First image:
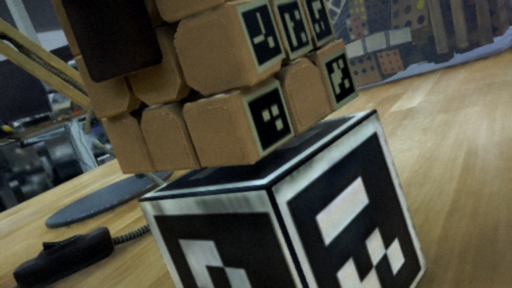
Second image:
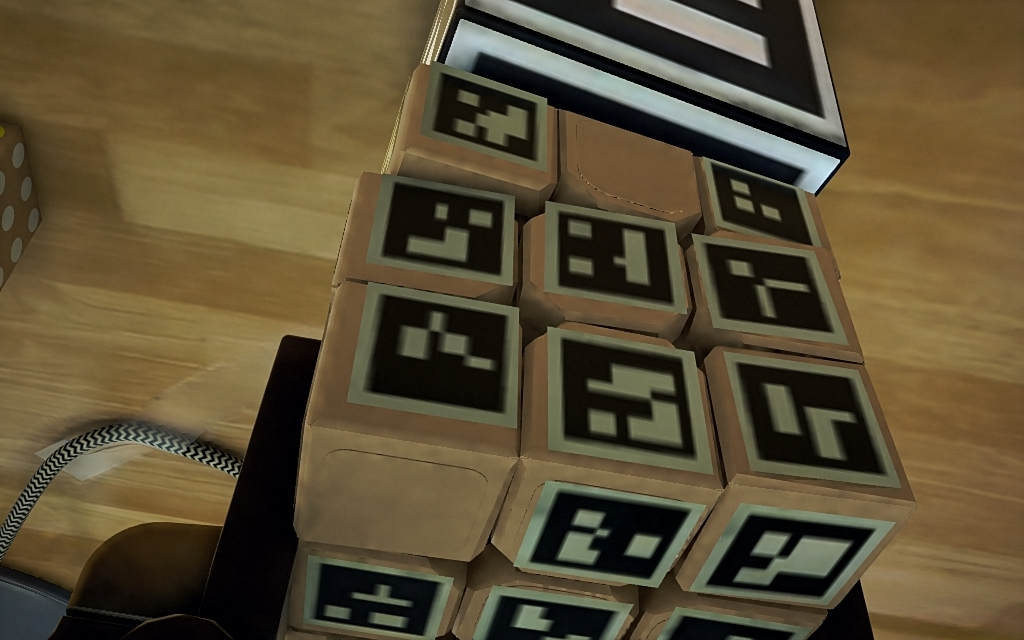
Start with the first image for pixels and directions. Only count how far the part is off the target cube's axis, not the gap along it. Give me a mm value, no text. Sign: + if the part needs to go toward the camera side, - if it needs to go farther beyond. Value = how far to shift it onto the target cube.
4.6
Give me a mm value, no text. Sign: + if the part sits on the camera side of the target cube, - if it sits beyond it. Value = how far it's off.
-4.6
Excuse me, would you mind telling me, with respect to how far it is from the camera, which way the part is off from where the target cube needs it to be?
Too far from the camera
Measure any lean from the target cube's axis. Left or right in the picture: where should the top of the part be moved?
Left
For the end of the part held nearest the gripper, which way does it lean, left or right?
right
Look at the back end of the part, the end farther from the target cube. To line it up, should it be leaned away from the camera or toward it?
Away
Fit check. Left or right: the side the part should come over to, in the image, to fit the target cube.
Right
